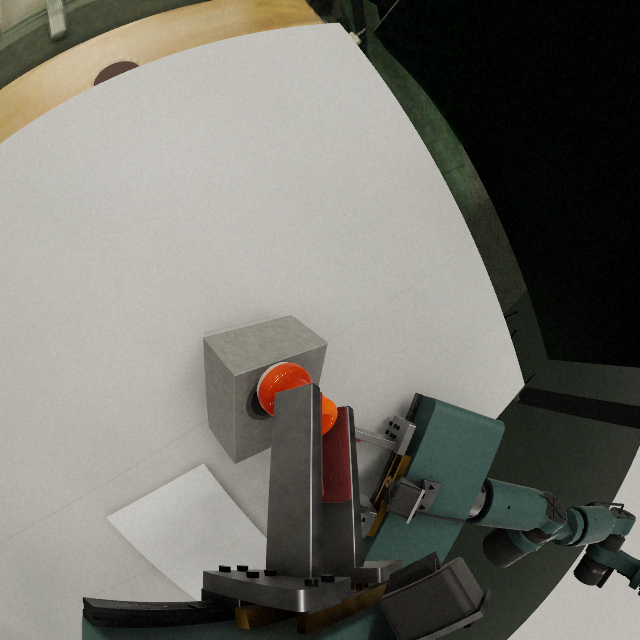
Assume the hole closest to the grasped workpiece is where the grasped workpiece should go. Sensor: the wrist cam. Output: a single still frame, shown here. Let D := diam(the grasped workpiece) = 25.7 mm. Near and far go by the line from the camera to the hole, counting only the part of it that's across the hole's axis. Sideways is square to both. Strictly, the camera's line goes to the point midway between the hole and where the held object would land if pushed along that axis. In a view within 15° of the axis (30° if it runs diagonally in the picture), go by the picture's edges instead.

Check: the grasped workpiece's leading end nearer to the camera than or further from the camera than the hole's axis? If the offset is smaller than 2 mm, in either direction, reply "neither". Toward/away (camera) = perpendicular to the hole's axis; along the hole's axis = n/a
nearer

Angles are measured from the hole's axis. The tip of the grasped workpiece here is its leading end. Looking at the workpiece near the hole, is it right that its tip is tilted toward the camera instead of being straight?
No
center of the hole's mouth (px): (274, 394)
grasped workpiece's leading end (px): (276, 382)
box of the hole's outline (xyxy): [251, 372, 295, 415]
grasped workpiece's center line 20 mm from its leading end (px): (301, 403)
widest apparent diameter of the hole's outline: 53 px
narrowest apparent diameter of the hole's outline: 31 px
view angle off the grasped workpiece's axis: 44 deg
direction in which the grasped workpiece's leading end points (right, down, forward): [-0.62, -0.31, 0.72]
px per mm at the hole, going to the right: 2.0
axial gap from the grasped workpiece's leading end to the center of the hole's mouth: 3.6 mm
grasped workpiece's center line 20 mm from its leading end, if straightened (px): (303, 408)
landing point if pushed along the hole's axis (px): (272, 378)
